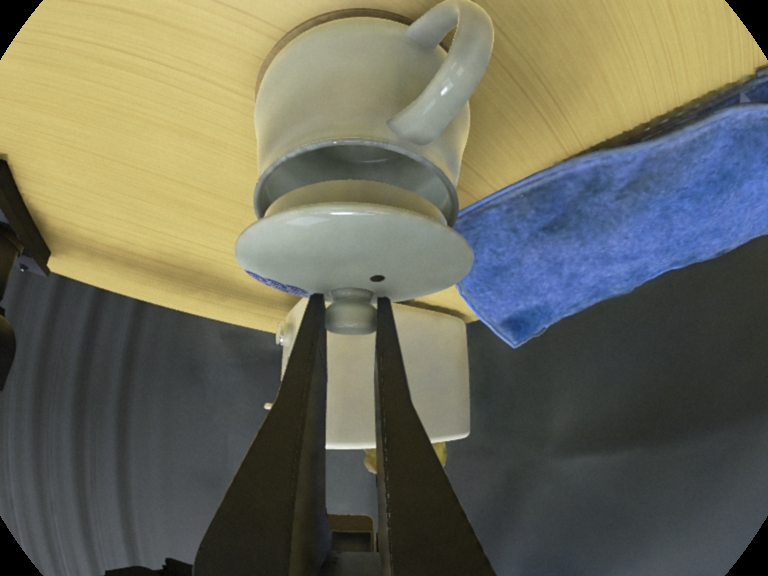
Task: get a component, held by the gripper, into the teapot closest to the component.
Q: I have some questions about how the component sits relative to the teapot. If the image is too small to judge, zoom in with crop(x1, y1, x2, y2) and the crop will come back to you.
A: crop(210, 10, 610, 410)
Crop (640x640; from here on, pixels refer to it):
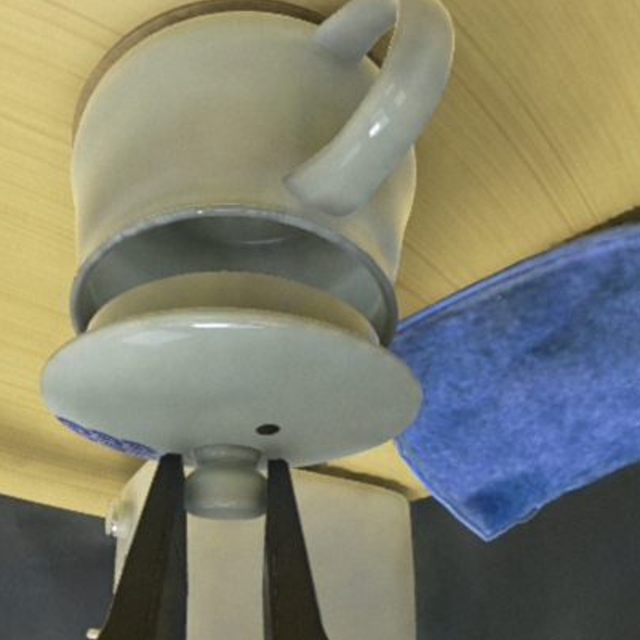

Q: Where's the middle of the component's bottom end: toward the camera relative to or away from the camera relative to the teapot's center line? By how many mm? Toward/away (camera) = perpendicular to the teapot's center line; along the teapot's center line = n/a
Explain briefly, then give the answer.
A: Leading end at (232, 356), teapot at (232, 334)
Gap along the axis ≈ 6.6 mm
Pushed straight in, it lands at (233, 326)
Its miss has a component of 8.9 px toward the camera
Scale that way ≈ 3.14 px/mm
Offset = 8.9 / 3.14 = 2.8 mm
Answer: Toward, 2.8 mm

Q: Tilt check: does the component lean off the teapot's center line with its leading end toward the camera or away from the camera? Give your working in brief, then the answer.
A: If it were straight, the component would be seen about 57° from end-on
It's seen about 62° from end-on
Its rear end leans 62 - 57 = 5° away from the camera, so its leading end points toward the camera
Answer: Toward

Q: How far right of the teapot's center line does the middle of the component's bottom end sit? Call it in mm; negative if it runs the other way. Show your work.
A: Leading end at (232, 356), teapot at (232, 334)
Gap along the axis ≈ 6.6 mm
Pushed straight in, it lands at (233, 326)
Its miss has a component of 1.2 px right
Scale that way ≈ 5.38 px/mm
Offset = 1.2 / 5.38 = 0.2 mm
Answer: 0.2

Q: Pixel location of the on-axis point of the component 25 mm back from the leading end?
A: (226, 496)

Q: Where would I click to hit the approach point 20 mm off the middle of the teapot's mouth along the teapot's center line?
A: (227, 431)

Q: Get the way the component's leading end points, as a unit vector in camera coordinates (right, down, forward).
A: [0.01, -0.95, 0.30]
